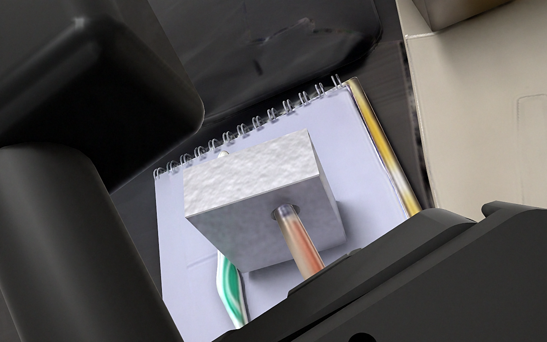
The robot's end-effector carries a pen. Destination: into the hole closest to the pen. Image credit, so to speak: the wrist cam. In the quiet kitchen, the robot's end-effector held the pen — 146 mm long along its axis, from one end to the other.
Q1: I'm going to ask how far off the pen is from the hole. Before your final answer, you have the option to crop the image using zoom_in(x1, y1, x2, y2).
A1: zoom_in(200, 160, 330, 290)
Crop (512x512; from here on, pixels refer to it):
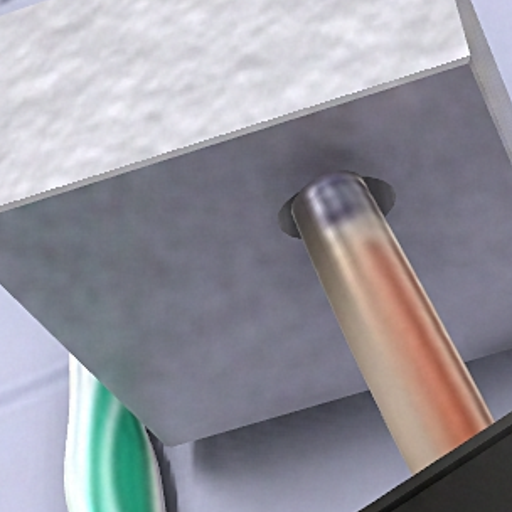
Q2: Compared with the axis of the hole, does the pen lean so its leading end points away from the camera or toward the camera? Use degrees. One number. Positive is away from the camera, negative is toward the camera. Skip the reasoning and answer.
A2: 7
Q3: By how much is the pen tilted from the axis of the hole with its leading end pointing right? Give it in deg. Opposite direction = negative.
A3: -12
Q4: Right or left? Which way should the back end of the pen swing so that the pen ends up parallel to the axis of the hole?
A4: Left
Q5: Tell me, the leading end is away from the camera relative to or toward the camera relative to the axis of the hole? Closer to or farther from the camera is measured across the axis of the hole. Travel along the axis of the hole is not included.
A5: Toward
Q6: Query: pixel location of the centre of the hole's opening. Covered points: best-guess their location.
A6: (336, 209)
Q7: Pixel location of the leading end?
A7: (327, 197)
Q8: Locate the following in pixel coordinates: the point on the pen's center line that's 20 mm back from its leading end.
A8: (393, 326)
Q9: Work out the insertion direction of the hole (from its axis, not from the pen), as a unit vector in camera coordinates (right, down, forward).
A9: [-0.15, -0.78, 0.60]
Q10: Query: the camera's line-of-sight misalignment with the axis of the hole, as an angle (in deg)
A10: 59
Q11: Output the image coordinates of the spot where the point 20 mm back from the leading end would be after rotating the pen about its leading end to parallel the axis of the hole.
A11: (358, 349)
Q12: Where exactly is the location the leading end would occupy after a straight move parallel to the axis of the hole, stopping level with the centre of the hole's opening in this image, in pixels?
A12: (323, 175)
